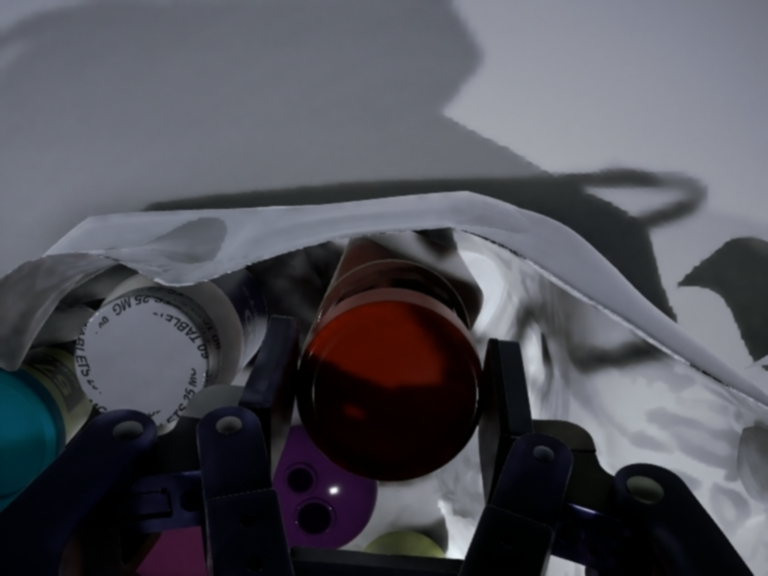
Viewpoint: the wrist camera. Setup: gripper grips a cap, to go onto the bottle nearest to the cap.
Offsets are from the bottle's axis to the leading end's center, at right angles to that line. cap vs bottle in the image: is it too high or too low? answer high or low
low
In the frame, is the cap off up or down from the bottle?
down
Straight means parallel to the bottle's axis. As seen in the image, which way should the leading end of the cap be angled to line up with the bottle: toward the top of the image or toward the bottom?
bottom
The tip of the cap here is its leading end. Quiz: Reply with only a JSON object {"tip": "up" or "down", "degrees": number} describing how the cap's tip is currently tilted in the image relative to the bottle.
{"tip": "up", "degrees": 2}
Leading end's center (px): (390, 376)
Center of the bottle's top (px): (392, 348)
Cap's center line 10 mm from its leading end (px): (390, 389)
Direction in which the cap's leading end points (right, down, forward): [0.01, -0.21, 0.98]
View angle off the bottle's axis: 14 deg
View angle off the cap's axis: 18 deg
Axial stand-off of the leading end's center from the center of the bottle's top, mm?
Hard to tell when looking along the axis: probably 0 to 18 mm. A look from the side would settle it.
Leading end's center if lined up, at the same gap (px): (392, 361)
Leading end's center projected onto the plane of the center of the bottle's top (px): (390, 362)
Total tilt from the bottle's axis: 2 deg
